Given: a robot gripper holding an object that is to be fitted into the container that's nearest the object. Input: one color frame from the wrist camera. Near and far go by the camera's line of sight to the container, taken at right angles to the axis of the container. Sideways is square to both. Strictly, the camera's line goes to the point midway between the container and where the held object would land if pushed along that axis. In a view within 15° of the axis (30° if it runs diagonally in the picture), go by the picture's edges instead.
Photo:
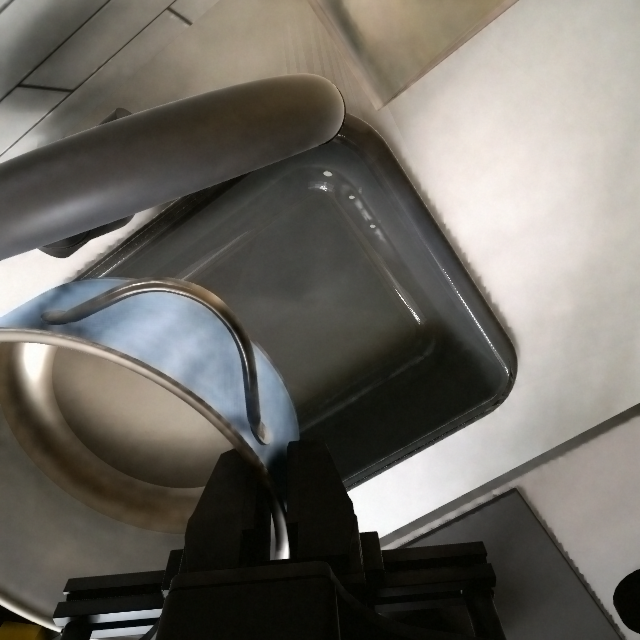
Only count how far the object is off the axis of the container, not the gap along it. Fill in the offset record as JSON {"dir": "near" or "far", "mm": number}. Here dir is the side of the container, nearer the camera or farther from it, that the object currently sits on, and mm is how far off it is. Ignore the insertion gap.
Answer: {"dir": "near", "mm": 13.7}
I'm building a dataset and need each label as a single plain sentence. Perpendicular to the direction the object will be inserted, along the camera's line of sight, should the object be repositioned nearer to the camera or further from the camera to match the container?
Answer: It should be repositioned further from the camera.
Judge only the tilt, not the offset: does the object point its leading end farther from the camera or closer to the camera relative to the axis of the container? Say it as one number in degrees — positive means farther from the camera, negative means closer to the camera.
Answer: -10
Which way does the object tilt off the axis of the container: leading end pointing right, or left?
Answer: Right
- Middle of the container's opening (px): [246, 378]
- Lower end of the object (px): [156, 406]
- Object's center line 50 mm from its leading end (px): [84, 511]
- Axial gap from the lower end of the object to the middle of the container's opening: 76.0 mm
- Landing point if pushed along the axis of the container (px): [207, 331]
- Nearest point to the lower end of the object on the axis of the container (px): [211, 466]
